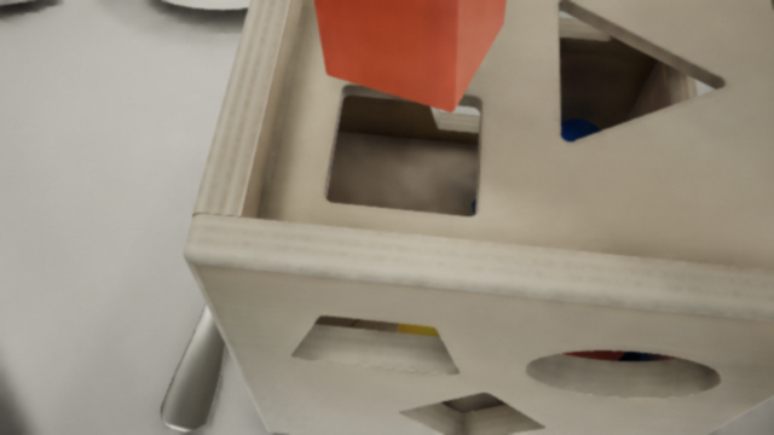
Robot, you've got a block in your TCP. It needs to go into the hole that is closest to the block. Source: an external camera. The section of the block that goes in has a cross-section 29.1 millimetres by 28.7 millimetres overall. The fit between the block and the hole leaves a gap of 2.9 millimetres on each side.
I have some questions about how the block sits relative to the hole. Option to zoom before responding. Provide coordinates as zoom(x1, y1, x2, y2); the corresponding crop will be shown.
zoom(190, 0, 570, 380)
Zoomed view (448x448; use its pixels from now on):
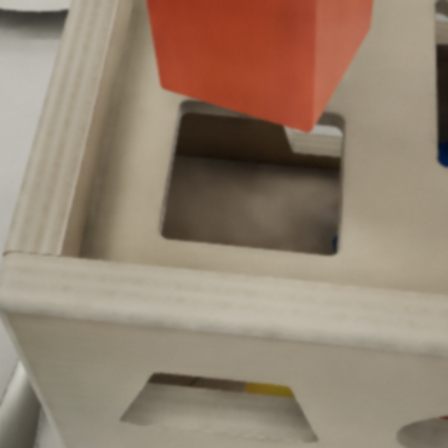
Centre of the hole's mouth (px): (256, 173)
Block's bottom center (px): (267, 59)
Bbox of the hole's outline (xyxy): [157, 99, 345, 256]
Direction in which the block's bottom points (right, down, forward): [0.06, 0.56, 0.83]
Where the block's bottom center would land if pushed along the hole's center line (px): (259, 144)
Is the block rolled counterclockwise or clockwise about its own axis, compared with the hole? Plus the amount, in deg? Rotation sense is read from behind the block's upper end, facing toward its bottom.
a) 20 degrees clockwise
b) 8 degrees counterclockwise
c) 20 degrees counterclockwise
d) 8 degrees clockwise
a
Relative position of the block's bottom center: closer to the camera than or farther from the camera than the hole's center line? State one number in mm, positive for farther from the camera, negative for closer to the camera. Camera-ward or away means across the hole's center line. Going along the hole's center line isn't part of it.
7.4
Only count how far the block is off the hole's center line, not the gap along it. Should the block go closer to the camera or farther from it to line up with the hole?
Closer
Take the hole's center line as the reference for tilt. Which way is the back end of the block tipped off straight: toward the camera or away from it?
The back end is tipped away from the camera.
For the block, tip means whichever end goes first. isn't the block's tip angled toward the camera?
yes
